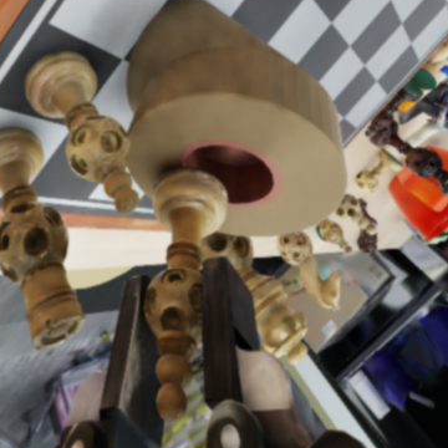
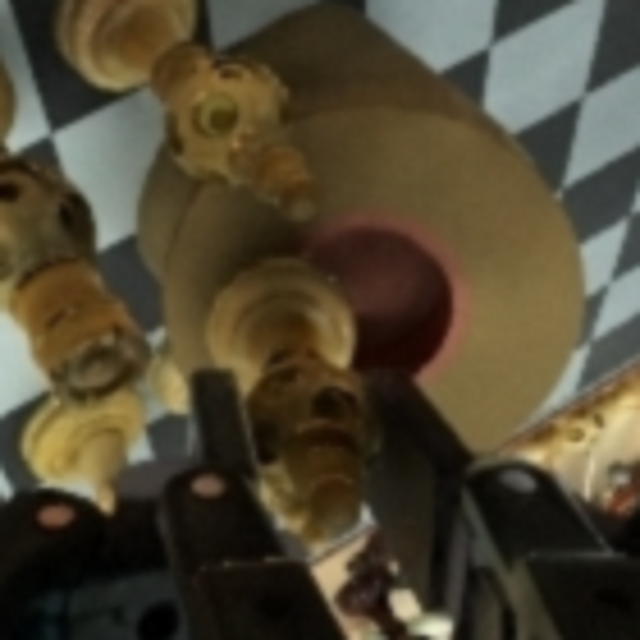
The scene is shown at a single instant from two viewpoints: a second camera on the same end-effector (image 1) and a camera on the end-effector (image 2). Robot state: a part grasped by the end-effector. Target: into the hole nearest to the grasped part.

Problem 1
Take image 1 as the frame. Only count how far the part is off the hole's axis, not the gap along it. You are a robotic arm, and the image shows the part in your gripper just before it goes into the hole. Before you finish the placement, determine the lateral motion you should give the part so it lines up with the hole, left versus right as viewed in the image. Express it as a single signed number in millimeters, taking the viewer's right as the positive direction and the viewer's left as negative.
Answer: +12.1 mm
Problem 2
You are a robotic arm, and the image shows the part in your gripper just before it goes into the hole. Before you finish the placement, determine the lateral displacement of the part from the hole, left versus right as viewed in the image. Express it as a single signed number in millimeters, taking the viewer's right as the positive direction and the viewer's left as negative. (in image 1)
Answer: -12.1 mm
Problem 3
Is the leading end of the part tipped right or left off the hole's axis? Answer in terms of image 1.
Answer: Left
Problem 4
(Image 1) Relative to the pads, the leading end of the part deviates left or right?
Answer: Right
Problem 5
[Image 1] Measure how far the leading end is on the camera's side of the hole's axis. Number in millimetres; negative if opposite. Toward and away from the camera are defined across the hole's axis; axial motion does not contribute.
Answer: -11.2
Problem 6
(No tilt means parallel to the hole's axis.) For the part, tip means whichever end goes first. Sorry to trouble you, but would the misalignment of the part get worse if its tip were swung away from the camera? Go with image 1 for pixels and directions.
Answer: Yes
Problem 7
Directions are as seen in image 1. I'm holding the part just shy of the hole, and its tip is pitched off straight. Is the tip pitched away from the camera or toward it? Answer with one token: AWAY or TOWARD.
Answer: AWAY
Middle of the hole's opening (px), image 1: (226,176)
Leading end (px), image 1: (190,193)
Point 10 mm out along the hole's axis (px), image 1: (223,199)
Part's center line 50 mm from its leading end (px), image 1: (177,335)
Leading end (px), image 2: (279,323)
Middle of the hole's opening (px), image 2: (365,309)
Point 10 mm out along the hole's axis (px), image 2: (367,330)
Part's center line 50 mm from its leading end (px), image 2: (320,447)
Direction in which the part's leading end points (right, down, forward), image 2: [0.01, -0.33, 0.94]
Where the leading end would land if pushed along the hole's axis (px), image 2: (279,317)
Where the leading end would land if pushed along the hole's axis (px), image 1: (191,186)
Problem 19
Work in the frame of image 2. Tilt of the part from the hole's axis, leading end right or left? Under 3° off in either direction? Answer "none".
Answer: Left
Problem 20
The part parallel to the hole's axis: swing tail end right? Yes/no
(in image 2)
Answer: No
